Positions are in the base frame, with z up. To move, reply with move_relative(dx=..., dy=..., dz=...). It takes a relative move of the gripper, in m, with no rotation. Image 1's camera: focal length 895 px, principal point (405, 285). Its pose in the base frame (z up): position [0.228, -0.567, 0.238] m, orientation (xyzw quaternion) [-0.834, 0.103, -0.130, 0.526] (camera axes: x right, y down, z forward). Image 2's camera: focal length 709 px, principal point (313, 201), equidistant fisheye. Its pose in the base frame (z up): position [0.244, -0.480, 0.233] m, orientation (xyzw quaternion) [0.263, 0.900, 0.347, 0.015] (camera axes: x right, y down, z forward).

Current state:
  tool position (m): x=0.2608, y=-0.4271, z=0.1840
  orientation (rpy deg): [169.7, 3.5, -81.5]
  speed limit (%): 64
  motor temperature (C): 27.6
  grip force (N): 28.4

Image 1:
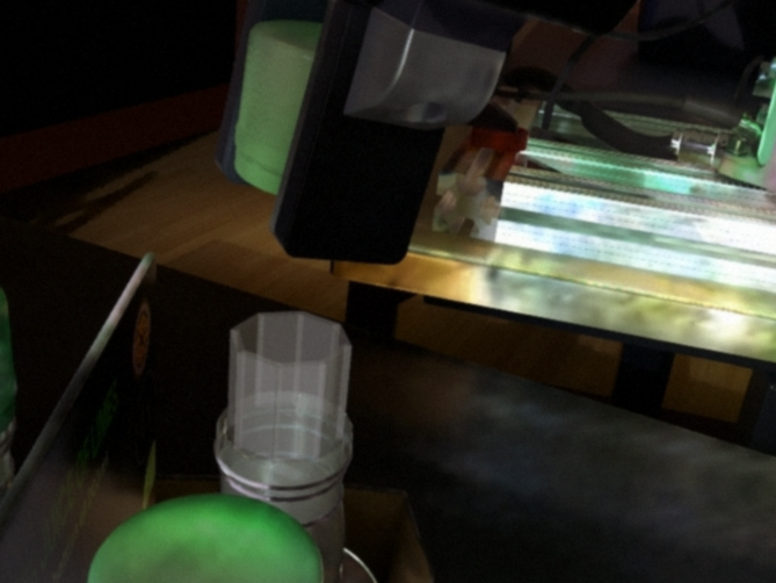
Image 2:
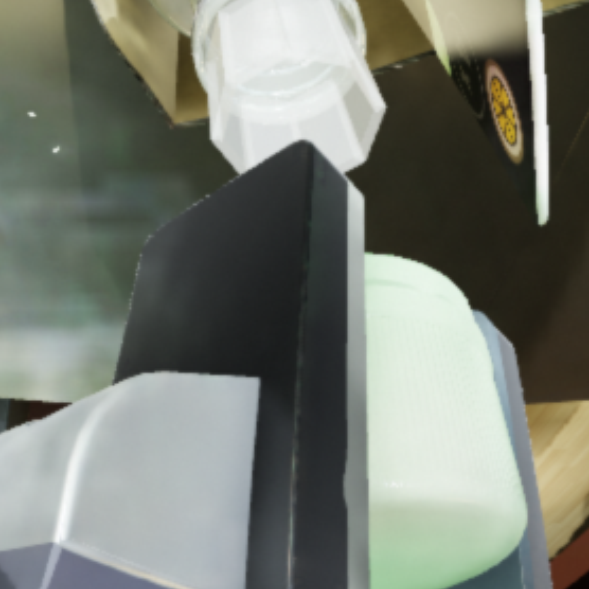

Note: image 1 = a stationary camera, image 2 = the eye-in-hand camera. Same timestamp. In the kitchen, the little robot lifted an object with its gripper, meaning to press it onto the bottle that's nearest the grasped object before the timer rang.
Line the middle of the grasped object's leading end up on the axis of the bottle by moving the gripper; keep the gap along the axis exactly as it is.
move_relative(dx=-0.0034, dy=-0.0081, dz=0.0000)
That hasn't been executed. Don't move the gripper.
move_relative(dx=0.0000, dy=0.0000, dz=0.0000)
